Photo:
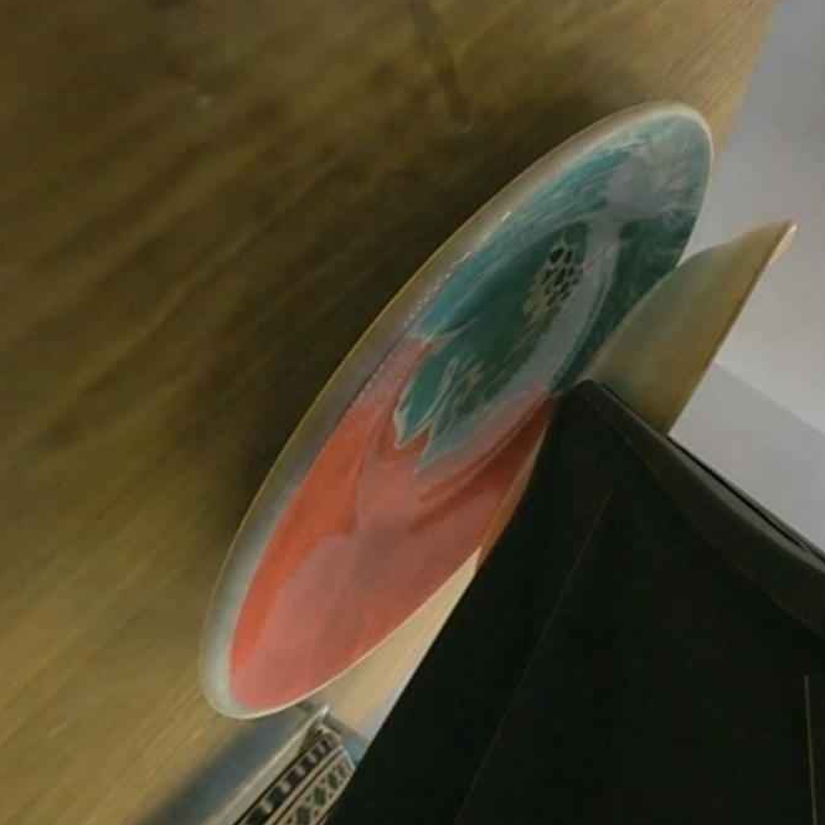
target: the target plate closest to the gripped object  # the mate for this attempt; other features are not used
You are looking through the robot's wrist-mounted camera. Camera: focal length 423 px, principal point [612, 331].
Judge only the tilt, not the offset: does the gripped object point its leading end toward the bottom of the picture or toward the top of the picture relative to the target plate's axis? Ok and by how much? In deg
0 deg

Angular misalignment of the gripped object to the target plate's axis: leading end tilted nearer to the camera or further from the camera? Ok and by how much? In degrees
0 deg

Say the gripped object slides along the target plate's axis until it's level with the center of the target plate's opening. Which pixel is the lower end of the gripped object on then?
[576, 384]

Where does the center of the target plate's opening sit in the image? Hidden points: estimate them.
[553, 395]

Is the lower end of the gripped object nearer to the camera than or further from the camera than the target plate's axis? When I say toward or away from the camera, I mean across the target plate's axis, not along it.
Further

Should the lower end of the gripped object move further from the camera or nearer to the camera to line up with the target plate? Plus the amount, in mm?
24.9 mm nearer

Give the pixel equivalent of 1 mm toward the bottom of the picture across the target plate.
2.6

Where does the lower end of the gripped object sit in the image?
[597, 398]

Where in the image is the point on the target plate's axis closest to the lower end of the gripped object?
[576, 412]

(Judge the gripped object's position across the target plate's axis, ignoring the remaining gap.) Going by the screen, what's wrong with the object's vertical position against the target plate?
It's high

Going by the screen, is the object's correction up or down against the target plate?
The correction is down on the screen.

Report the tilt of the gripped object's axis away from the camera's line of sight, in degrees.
83

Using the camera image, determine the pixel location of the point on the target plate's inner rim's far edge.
[585, 412]

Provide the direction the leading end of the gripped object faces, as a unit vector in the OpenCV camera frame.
[-0.81, -0.55, 0.19]

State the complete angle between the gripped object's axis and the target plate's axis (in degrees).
0
